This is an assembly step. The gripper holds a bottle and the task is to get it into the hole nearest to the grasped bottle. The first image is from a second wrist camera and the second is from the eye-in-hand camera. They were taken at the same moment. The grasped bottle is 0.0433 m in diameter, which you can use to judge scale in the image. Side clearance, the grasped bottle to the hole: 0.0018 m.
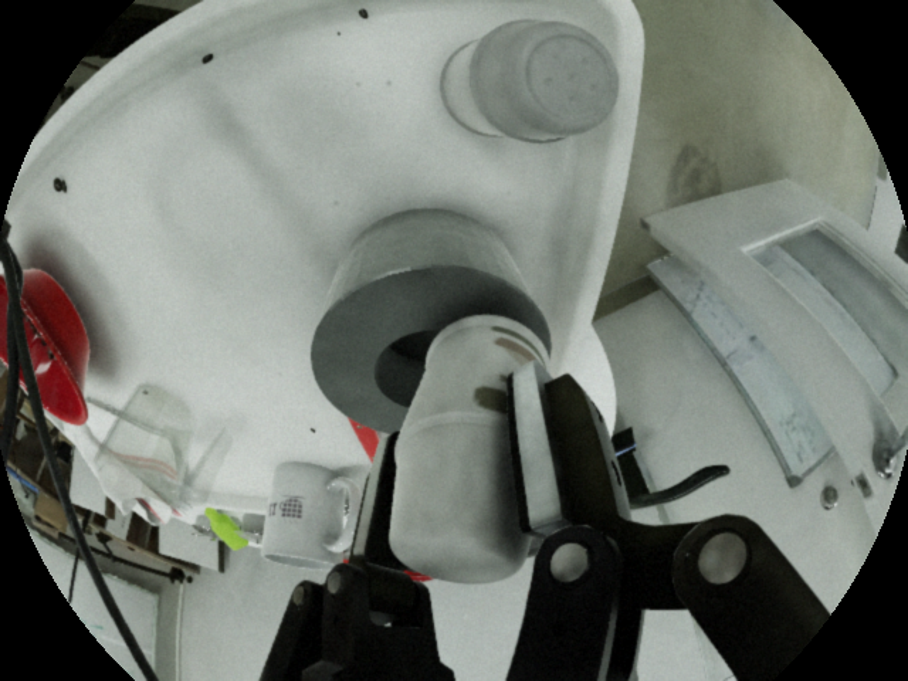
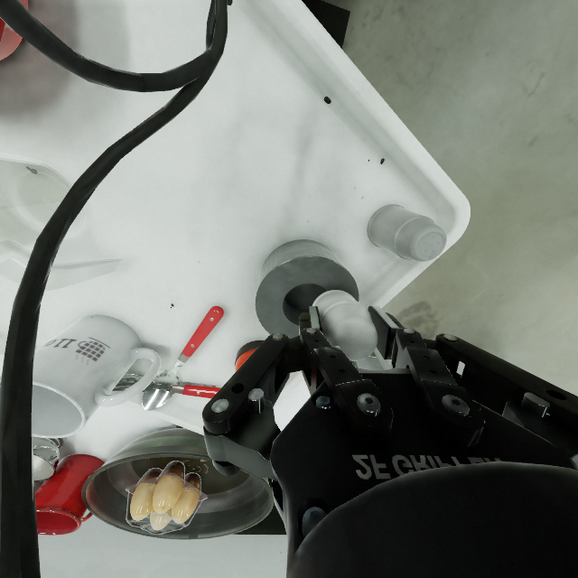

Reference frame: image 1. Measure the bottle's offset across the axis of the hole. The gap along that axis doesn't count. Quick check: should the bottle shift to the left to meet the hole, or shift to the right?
It should shift to the left.

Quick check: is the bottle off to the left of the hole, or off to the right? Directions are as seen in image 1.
It's off to the right.

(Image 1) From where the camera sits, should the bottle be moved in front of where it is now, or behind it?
behind

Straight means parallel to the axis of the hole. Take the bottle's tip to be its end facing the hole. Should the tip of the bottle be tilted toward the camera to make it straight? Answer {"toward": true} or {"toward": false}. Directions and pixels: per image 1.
{"toward": true}

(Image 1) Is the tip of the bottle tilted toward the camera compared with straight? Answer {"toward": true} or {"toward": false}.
{"toward": false}

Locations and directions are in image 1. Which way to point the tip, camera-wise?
Toward the camera.

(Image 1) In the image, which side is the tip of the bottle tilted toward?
Right

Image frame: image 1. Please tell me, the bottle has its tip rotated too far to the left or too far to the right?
Too far to the right.

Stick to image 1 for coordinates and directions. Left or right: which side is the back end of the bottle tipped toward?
Left
